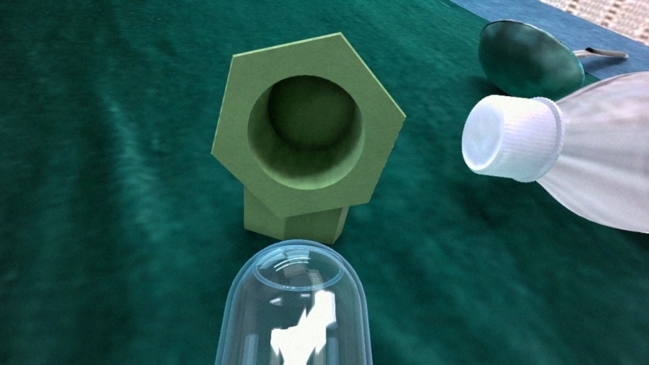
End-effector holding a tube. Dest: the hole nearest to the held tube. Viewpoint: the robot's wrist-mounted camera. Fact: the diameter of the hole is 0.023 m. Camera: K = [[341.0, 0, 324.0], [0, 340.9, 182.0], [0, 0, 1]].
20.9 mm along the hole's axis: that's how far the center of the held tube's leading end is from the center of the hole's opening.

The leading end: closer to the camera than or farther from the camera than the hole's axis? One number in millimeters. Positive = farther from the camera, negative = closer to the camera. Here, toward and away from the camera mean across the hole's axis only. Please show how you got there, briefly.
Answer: Leading end at [299, 249], hole at [306, 136]
Gap along the axis ≈ 20.9 mm
Pushed straight in, it lands at [306, 192]
Its miss has a component of 55.2 px farther from the camera
Scale that way ≈ 4.61 px/mm
Offset = 55.2 / 4.61 = 12.0 mm
Answer: 12.0
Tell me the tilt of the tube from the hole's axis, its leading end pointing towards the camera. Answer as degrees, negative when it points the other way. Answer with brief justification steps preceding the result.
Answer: If it were straight, the tube would be seen about 35° from end-on
It's seen about 59° from end-on
Its tail end leans 59 - 35 = 24° farther from the camera, so its leading end points closer to the camera
Answer: 24
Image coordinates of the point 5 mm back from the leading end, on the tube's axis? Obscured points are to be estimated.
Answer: [298, 279]
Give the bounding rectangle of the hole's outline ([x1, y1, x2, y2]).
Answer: [247, 74, 365, 189]
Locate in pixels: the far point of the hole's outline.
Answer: [299, 189]
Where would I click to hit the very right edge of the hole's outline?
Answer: [364, 144]
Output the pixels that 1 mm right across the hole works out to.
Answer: 5.1
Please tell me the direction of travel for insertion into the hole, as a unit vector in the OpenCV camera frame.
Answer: [0.00, -0.40, 0.92]
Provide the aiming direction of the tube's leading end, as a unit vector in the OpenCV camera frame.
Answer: [-0.01, -0.75, 0.66]
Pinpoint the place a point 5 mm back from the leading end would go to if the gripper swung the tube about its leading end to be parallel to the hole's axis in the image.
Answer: [297, 269]
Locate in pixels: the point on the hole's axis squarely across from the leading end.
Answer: [299, 176]
